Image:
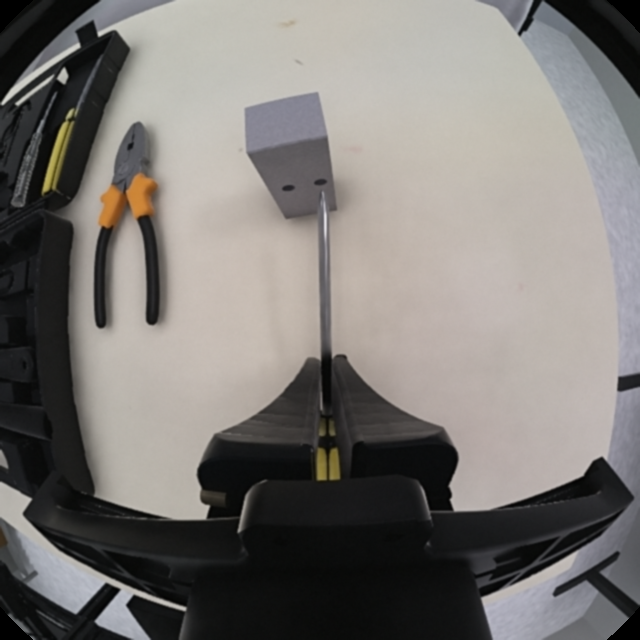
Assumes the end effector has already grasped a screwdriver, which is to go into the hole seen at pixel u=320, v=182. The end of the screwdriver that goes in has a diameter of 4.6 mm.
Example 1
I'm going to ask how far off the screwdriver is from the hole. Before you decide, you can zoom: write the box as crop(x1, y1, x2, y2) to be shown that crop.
crop(260, 130, 390, 260)
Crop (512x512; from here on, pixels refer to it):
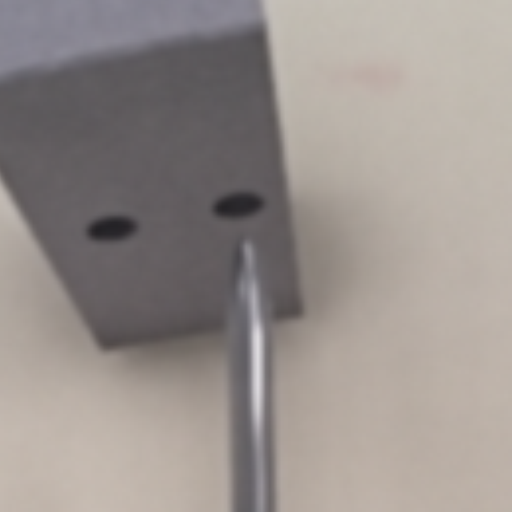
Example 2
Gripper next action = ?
Tilt the screwdriver's back end 8° to the right and 10° toward the viewer, pivoting on its leading end. Move the screwdriver 9.3 mm away from the viewer. Then slide it straight in.
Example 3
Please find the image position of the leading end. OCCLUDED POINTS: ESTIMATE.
(247, 238)
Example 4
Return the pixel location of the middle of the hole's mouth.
(238, 205)
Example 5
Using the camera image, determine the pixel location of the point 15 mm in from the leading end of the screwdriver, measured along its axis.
(250, 377)
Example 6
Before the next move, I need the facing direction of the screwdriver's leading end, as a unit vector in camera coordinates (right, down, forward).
[-0.02, -0.99, -0.13]
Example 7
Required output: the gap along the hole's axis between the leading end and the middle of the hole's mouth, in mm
9.3 mm
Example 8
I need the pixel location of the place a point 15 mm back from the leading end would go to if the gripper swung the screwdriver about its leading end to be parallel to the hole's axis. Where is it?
(269, 368)
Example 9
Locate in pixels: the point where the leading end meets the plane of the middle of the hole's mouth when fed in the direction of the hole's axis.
(234, 164)
